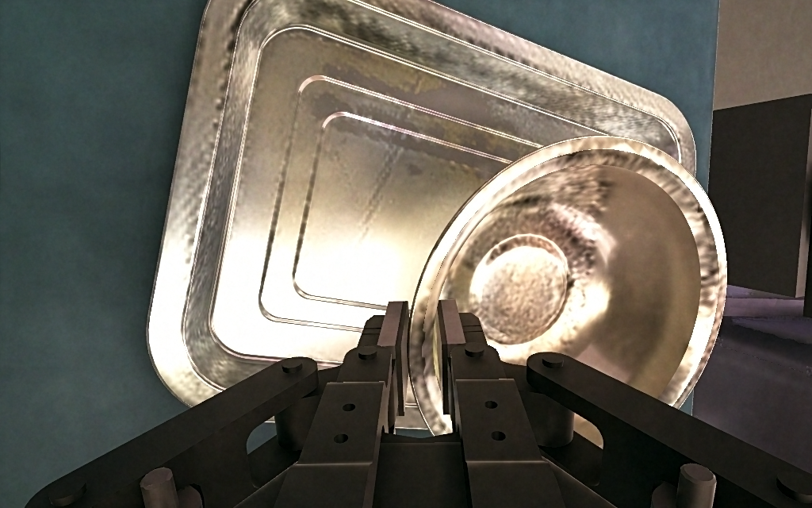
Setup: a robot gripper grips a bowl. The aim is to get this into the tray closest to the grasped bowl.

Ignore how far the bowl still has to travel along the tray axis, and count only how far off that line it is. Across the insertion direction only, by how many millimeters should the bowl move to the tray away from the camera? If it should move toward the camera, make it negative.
-21.1 mm

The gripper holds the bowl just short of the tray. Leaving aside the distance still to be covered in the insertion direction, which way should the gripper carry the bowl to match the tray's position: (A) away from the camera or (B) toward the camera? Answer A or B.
B

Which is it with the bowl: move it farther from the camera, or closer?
Move it closer to the camera, 21.1 mm.

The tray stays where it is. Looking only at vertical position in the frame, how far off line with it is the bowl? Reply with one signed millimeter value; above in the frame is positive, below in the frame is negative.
-16.7 mm

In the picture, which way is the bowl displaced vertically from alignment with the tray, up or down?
Down

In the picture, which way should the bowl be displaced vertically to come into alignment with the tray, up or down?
Up

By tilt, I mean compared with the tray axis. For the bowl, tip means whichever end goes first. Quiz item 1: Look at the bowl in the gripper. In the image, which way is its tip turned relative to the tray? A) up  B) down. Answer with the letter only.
A
